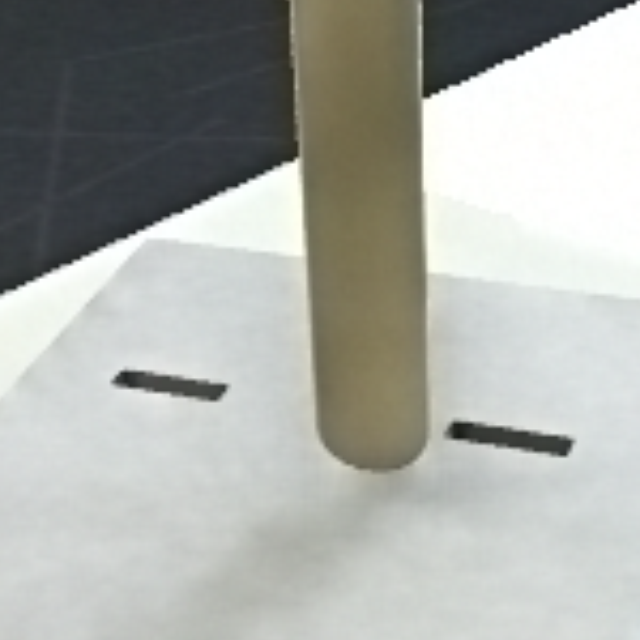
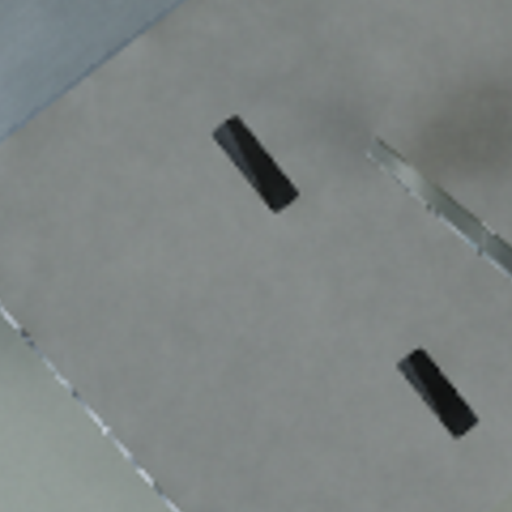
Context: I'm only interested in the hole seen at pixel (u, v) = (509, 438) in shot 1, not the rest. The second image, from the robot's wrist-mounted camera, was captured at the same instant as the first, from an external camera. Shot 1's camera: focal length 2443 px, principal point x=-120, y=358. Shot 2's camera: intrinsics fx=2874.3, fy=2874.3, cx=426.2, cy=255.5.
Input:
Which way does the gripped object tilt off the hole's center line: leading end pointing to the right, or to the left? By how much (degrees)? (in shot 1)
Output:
Right, 1 degree
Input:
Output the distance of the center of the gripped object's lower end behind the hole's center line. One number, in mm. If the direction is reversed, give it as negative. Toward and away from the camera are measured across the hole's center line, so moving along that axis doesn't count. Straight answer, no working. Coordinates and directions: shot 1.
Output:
-5
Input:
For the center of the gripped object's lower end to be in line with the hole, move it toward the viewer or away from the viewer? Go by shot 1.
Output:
Away
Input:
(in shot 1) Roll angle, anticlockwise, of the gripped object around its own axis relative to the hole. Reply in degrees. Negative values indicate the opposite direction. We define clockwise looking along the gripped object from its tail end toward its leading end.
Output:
10
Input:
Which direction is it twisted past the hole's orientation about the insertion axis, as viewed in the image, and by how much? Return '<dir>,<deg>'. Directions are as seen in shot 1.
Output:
counterclockwise,10
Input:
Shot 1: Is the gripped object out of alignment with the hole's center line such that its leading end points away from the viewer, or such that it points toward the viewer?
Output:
Away
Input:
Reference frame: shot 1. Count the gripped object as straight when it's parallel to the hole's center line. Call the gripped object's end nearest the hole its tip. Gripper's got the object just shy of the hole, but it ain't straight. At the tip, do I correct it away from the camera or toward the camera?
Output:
Toward
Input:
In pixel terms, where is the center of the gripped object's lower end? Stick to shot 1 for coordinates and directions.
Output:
x=375, y=467
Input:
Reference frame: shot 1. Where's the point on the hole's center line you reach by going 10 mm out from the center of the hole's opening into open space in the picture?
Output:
x=511, y=284
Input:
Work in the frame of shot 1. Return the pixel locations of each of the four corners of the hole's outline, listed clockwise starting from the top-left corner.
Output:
x=452, y=419, x=577, y=438, x=567, y=457, x=441, y=437
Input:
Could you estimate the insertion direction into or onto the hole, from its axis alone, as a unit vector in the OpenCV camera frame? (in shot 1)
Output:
[0.11, 0.88, 0.47]
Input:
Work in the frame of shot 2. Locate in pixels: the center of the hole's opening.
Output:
x=255, y=164
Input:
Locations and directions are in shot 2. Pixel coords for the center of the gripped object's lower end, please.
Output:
x=394, y=165
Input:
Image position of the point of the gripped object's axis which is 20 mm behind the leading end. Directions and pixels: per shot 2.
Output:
x=479, y=236
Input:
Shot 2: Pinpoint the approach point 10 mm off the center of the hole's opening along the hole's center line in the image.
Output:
x=279, y=207
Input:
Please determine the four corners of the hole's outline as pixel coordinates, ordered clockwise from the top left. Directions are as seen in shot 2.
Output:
x=209, y=133, x=236, y=113, x=301, y=195, x=275, y=215
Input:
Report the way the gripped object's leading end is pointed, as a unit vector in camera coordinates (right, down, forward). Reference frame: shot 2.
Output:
[-0.27, -0.24, 0.93]
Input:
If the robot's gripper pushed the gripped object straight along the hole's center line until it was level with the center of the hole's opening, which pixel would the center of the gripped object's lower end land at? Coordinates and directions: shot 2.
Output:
x=391, y=161
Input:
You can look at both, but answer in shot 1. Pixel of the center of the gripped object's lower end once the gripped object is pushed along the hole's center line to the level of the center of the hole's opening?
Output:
x=375, y=484
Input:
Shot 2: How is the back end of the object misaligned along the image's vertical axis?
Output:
Tilted up
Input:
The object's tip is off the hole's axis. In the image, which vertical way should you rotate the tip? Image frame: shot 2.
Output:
Up
